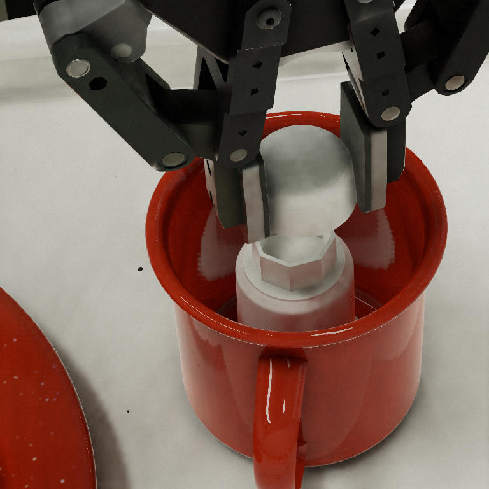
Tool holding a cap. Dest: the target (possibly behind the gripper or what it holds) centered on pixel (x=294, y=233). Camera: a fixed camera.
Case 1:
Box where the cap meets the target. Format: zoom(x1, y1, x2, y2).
zoom(180, 120, 440, 380)
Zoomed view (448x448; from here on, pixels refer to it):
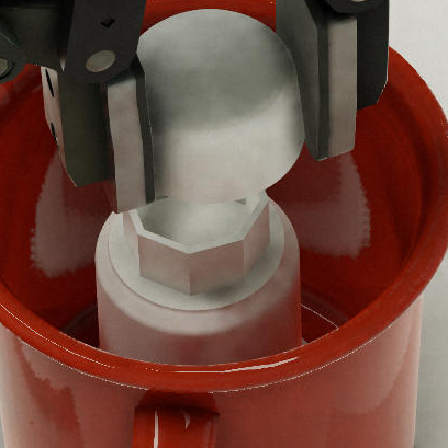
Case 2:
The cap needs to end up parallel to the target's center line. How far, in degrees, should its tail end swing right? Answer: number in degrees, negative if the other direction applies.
1
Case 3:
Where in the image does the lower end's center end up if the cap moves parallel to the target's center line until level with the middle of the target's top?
(214, 239)
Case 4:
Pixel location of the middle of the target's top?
(196, 196)
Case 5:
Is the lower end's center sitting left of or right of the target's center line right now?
Right
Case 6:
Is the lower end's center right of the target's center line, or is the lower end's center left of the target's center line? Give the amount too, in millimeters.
Right, 3.0 mm
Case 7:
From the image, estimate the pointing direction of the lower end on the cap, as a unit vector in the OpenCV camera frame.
[0.06, 0.62, 0.79]
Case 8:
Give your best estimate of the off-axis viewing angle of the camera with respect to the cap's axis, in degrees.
40 degrees
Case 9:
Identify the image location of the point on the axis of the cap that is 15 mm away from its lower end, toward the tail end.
(207, 72)
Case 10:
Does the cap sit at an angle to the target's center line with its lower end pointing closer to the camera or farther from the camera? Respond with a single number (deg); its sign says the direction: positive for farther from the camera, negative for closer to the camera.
1
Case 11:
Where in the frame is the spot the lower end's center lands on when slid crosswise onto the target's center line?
(191, 86)
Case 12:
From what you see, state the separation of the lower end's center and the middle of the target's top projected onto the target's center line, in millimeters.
29.9 mm
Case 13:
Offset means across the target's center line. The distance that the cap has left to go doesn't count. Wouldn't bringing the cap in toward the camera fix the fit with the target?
No
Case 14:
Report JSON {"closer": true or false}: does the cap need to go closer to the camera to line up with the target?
{"closer": false}
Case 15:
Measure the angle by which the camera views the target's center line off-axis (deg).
39 degrees
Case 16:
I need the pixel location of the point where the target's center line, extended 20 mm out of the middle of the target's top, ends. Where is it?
(193, 123)
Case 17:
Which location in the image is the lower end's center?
(210, 129)
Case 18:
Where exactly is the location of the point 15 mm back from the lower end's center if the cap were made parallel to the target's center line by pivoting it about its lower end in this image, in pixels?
(208, 71)
